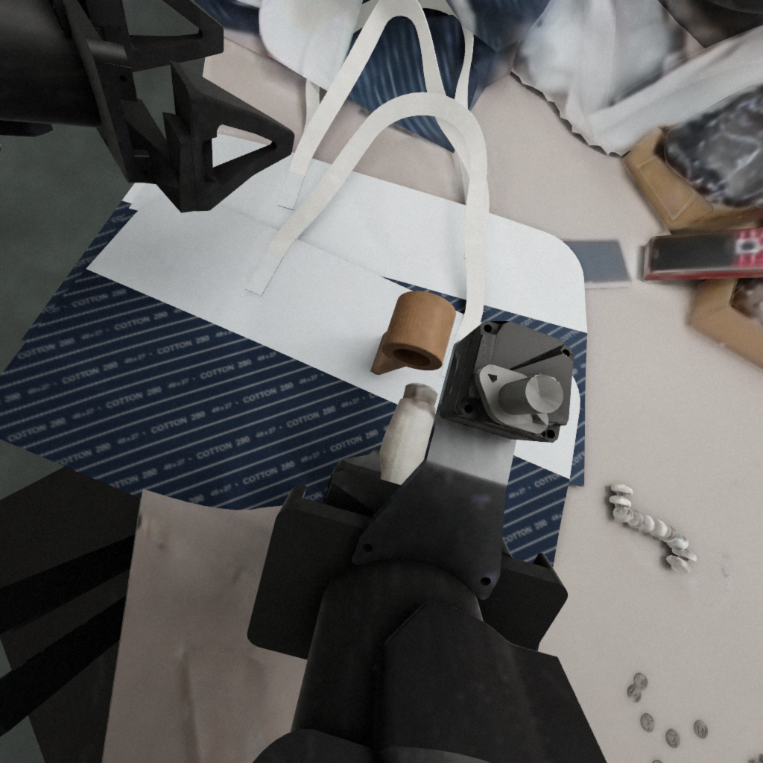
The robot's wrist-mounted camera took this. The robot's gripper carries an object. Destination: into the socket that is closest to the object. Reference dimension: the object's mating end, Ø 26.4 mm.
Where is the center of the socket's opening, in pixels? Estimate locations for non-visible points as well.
[411, 357]
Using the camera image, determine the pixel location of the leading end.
[422, 387]
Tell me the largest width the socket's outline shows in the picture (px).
39 px
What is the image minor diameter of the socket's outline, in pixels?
14 px
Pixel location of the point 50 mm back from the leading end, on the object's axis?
[402, 460]
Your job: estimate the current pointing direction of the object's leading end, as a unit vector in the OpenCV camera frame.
[0.29, -0.92, 0.27]
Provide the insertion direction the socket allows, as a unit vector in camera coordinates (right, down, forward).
[0.30, -0.92, 0.24]
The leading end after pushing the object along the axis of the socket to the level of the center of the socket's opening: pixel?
[429, 362]
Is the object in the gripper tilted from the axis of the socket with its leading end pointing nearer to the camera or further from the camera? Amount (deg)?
further, 1°
